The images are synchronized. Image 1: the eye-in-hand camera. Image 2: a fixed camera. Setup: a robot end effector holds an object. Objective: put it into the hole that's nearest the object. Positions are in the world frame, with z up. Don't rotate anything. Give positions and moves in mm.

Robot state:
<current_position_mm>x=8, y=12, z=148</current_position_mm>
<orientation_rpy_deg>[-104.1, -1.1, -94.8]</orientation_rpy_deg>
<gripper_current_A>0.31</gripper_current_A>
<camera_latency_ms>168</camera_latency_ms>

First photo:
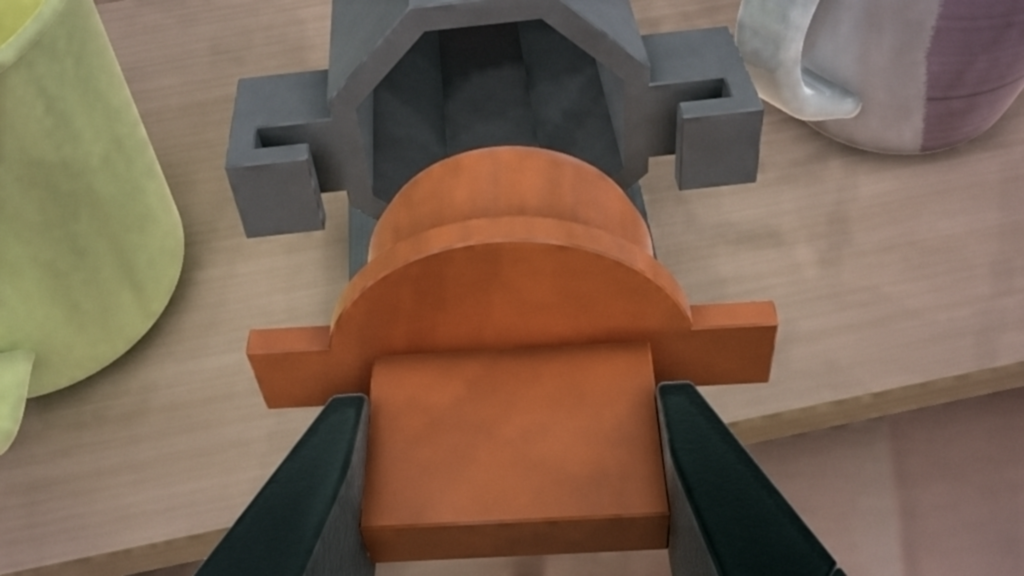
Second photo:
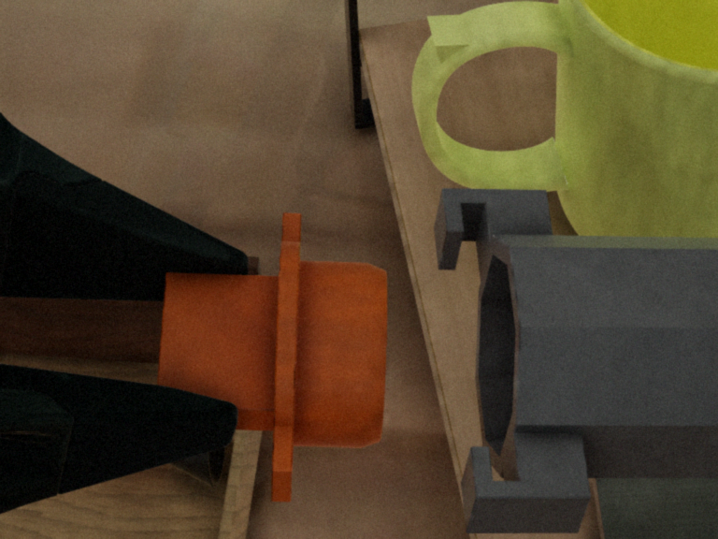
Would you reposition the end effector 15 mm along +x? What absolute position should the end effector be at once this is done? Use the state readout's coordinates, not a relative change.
x=23, y=12, z=148
